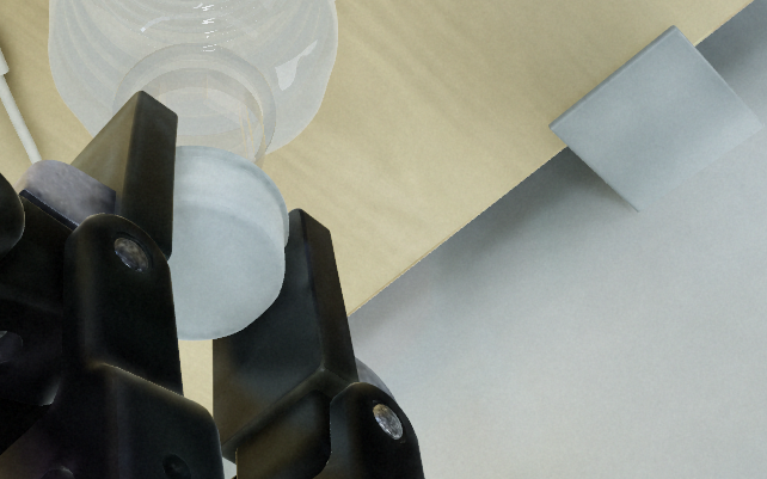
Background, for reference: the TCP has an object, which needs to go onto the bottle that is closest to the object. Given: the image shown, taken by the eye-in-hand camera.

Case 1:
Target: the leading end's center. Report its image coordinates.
[193, 225]
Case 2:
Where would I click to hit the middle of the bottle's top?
[194, 151]
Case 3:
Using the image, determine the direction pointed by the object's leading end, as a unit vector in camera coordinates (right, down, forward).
[0.01, -0.58, 0.82]
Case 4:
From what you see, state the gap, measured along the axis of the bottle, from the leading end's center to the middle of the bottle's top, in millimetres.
26.4 mm
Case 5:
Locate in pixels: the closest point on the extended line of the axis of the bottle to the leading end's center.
[196, 241]
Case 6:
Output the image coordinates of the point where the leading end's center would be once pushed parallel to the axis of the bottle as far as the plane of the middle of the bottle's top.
[192, 136]
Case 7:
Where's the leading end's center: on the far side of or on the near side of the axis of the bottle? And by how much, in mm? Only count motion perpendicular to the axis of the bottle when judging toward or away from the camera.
near side, 3.1 mm
